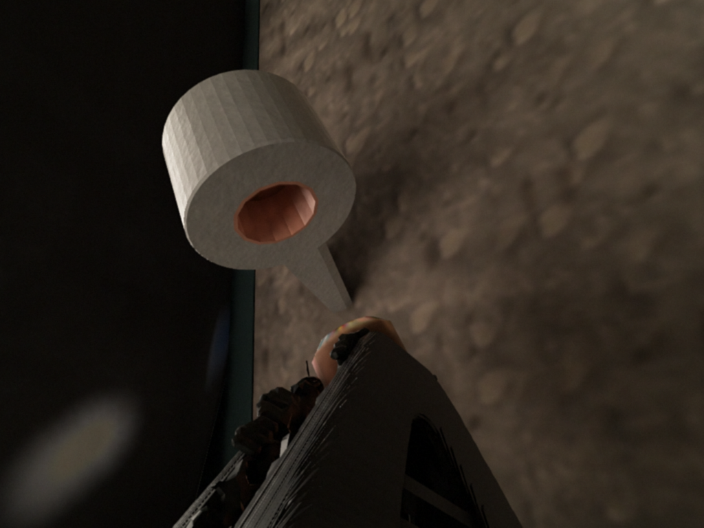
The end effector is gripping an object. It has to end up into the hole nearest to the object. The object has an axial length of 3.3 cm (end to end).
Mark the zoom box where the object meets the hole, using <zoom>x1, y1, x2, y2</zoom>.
<zoom>200, 100, 470, 370</zoom>
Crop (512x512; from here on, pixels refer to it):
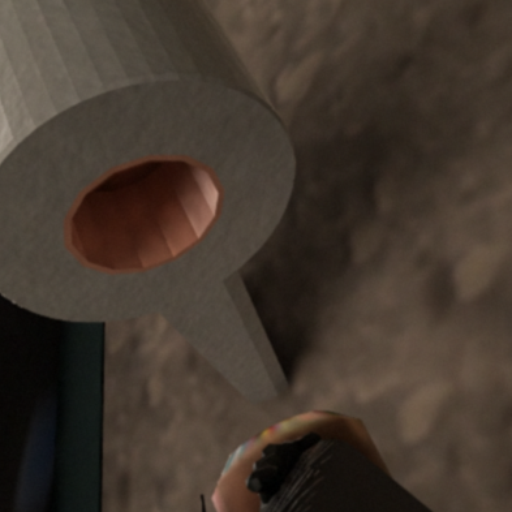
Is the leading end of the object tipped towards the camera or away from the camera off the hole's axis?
towards
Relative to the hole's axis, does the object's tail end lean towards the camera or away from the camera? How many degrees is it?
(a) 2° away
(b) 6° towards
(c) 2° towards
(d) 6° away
d
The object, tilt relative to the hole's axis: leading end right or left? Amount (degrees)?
0°
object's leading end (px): x=279, y=440
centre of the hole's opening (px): x=146, y=218
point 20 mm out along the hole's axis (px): x=206, y=350
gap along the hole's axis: 32.7 mm
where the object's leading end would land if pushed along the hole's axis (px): x=169, y=208
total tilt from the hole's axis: 6°
